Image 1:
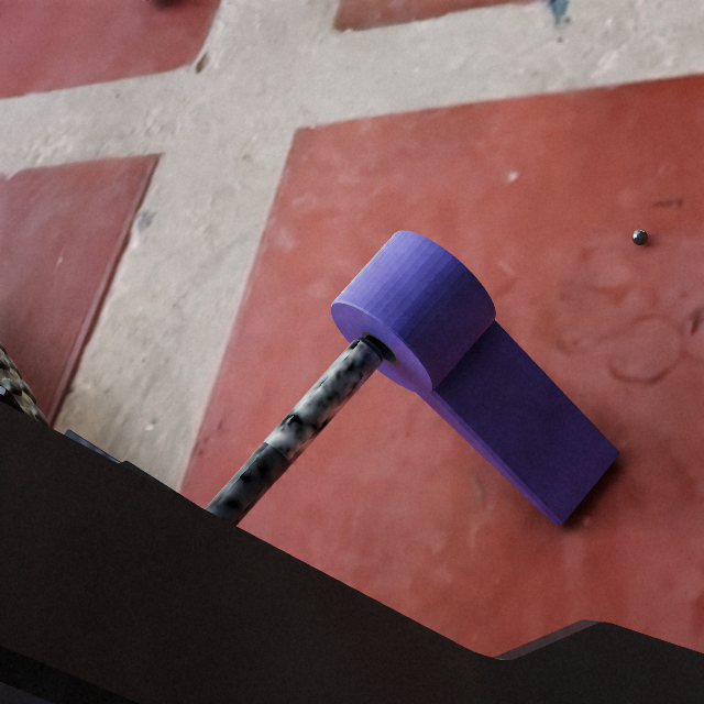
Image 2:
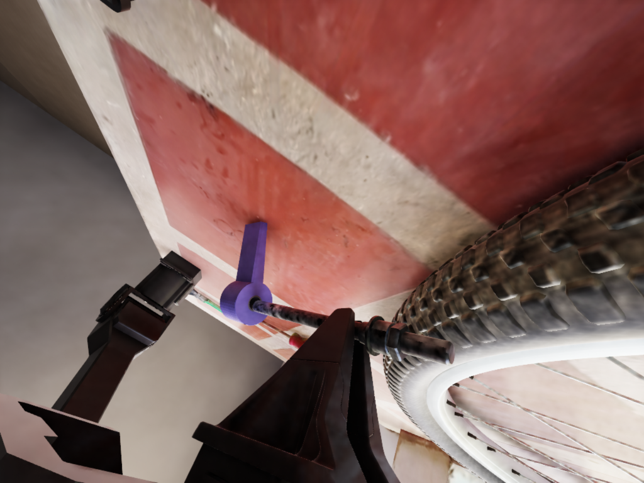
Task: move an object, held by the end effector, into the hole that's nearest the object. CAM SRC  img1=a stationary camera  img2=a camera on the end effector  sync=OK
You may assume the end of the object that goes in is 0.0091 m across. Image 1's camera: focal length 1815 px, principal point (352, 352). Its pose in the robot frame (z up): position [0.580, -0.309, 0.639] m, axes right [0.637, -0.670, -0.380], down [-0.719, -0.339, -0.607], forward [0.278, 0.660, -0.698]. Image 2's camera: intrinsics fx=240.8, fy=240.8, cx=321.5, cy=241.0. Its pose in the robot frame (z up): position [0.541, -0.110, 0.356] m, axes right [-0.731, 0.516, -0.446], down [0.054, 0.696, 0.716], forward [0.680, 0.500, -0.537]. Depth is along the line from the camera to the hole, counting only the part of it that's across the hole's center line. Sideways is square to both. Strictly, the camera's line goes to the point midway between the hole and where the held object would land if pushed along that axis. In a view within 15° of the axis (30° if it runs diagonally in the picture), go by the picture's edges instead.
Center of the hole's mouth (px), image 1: (381, 348)
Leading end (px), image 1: (371, 347)
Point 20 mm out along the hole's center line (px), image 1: (331, 405)
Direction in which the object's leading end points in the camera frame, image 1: [0.64, -0.71, 0.29]
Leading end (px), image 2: (256, 305)
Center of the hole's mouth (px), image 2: (255, 303)
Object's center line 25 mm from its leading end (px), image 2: (275, 310)
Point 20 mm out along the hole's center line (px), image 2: (269, 306)
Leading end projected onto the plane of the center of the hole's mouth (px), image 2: (256, 305)
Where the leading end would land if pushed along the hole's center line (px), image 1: (374, 344)

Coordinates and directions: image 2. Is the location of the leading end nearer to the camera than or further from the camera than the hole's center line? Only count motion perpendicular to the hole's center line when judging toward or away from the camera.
Further

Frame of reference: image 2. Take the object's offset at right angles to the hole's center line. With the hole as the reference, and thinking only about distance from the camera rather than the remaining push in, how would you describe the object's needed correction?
Closer to the camera
